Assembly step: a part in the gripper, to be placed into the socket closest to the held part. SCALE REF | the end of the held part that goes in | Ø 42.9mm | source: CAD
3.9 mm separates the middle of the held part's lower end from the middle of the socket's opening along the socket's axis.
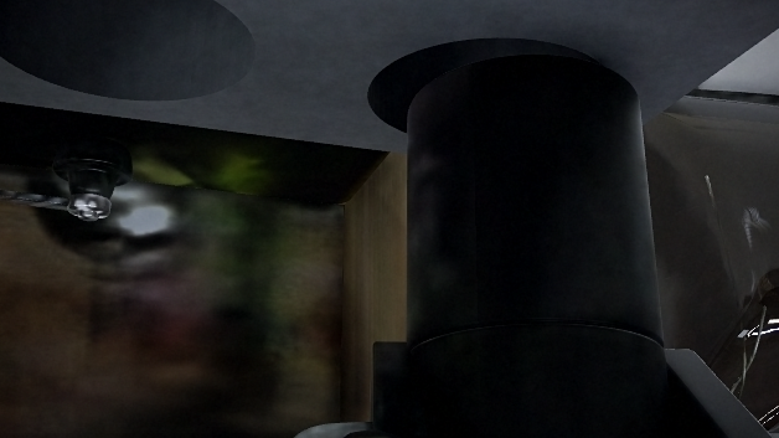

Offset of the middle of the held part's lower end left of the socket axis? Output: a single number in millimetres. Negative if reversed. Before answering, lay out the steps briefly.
Leading end at (521, 113), socket at (489, 97)
Gap along the axis ≈ 3.9 mm
Pushed straight in, it lands at (521, 94)
Its miss has a component of 32.1 px right
Scale that way ≈ 5.32 px/mm
Offset = 32.1 / 5.32 = 6.0 mm
Final answer: -6.0

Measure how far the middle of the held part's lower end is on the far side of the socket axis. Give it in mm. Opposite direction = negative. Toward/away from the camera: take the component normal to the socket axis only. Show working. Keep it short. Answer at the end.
Leading end at (521, 113), socket at (489, 97)
Gap along the axis ≈ 3.9 mm
Pushed straight in, it lands at (521, 94)
Its miss has a component of 1.5 px towards the camera
Scale that way ≈ 2.29 px/mm
Offset = 1.5 / 2.29 = 0.7 mm
Final answer: -0.7

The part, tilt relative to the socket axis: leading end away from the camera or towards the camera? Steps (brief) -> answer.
If it were straight, the part would be seen about 66° from end-on
It's seen about 62° from end-on
Its rear end leans 66 - 62 = 4° towards the camera, so its leading end points away from the camera
Final answer: away

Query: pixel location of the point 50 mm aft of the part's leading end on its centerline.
(534, 377)

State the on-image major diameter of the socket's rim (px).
246 px

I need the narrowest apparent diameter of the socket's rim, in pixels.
106 px

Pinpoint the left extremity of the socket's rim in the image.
(368, 103)

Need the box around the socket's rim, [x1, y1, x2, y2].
[367, 37, 613, 144]

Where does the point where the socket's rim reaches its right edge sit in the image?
(613, 92)

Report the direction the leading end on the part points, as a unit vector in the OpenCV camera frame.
[0.01, -0.92, 0.38]

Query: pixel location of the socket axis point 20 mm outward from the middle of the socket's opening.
(491, 196)

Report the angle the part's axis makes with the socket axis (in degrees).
4 degrees
